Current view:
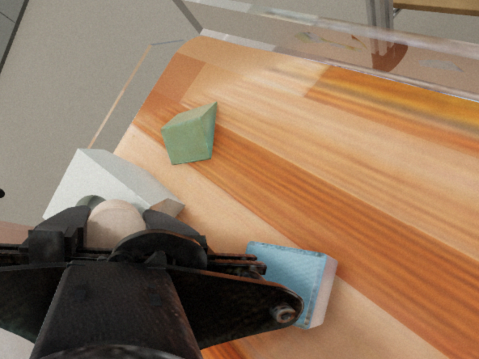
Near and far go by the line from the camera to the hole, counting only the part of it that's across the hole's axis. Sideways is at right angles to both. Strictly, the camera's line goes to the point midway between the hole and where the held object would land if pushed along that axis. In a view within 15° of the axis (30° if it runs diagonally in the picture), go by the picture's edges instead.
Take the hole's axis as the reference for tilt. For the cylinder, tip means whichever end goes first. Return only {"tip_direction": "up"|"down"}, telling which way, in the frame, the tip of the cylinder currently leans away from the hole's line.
{"tip_direction": "up"}
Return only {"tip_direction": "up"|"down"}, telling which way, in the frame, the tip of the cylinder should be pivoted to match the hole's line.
{"tip_direction": "down"}
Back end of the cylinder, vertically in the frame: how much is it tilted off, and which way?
9.3°, down
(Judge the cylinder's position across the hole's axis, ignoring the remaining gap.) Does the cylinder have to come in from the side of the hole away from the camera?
No
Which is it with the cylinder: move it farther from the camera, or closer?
Move it farther from the camera, 16 mm.
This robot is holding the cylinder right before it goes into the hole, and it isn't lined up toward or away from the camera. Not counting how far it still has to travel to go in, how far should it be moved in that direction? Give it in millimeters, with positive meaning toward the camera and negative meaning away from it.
-16 mm
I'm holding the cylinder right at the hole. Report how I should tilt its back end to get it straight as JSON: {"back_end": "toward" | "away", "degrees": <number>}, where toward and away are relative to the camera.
{"back_end": "away", "degrees": 23.6}
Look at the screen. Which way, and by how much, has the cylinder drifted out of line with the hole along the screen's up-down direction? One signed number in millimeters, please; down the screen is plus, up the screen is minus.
+8 mm
